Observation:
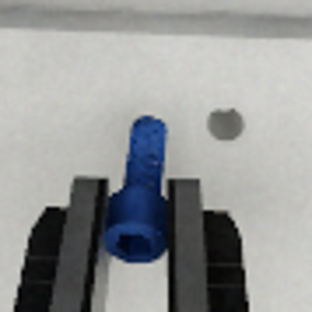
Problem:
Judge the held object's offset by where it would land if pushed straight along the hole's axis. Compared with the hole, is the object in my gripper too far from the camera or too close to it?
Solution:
It's too close to the camera.
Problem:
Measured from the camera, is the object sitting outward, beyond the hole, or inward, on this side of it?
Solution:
Inward
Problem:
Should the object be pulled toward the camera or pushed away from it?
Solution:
pushed
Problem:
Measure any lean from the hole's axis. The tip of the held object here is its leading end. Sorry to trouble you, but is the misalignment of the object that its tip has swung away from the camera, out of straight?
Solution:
No
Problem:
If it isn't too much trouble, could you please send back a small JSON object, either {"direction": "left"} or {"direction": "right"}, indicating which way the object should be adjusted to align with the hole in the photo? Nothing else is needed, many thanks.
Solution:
{"direction": "right"}
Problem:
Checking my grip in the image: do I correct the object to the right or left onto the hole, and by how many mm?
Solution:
Right, 17.6 mm
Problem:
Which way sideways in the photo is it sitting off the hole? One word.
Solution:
left
